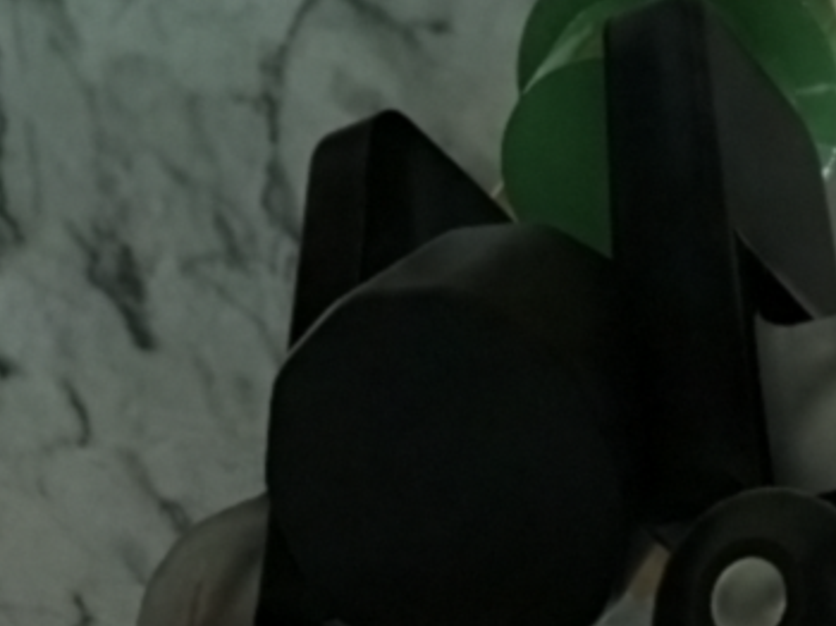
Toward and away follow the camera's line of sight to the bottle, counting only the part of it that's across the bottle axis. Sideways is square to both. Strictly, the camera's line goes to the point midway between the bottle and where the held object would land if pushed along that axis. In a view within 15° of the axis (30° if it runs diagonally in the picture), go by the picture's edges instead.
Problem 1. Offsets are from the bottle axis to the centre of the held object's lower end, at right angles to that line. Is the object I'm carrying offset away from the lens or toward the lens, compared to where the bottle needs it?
It's offset away from the lens.

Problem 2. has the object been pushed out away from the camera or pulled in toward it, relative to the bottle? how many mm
pushed out away from the camera, 3.1 mm

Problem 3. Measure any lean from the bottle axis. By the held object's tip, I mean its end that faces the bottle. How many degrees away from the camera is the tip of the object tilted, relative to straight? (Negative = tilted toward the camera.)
10°

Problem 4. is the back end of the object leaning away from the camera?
no

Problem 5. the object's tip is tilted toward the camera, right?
no

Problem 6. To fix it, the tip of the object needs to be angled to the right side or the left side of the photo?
It needs to be angled to the left side.

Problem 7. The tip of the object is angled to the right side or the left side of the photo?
It is angled to the right side.
